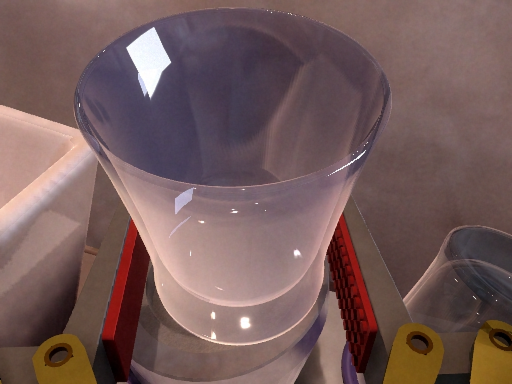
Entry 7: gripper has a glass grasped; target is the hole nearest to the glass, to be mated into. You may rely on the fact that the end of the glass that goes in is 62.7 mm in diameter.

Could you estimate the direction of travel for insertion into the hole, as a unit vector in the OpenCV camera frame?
[0.12, 0.74, 0.66]
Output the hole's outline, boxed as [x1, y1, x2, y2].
[145, 221, 288, 338]
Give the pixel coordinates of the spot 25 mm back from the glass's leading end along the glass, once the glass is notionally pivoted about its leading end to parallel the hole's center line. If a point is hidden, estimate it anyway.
(228, 221)
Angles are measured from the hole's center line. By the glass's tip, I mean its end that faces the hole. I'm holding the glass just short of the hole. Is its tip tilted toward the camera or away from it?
Away from the camera.
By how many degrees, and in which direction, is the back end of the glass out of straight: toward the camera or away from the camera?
8°, toward the camera
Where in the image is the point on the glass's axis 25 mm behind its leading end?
(238, 227)
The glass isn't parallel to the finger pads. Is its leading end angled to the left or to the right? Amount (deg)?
1° right
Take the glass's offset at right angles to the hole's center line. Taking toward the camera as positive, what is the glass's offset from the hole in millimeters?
20.2 mm
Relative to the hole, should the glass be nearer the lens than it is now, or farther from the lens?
Farther
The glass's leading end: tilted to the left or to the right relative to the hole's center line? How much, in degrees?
6° left
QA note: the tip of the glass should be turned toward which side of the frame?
Right
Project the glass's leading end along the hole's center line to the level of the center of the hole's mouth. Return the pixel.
(247, 303)
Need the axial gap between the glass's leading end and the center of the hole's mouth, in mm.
23.3
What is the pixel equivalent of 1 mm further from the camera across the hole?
1.7
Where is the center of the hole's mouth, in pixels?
(216, 272)
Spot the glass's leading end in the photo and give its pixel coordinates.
(239, 267)
